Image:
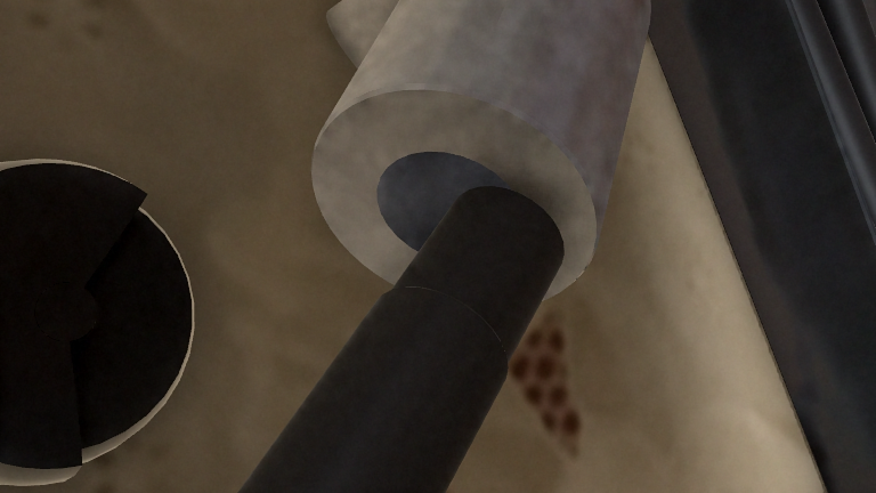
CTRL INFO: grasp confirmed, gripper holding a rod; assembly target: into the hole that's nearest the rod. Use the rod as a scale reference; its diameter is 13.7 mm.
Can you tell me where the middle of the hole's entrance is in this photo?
(449, 211)
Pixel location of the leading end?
(507, 233)
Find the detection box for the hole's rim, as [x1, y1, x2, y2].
[377, 151, 524, 265]
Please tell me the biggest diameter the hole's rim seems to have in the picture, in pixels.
153 px
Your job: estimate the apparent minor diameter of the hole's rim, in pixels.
106 px
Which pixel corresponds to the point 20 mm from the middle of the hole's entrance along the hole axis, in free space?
(391, 354)
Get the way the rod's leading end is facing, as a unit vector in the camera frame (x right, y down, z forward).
[0.43, -0.62, 0.66]
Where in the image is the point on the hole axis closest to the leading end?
(441, 232)
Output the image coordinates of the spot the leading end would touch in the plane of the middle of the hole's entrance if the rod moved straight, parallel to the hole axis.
(514, 212)
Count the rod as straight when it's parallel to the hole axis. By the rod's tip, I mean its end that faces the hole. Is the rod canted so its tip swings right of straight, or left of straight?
Right
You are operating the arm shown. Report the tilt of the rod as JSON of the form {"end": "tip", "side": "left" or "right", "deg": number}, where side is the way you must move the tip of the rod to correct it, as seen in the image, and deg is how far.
{"end": "tip", "side": "left", "deg": 10}
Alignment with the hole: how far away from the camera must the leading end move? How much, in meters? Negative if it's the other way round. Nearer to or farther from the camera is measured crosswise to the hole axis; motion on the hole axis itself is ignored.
0.0034
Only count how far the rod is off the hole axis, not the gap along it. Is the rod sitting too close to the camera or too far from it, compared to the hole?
Too close
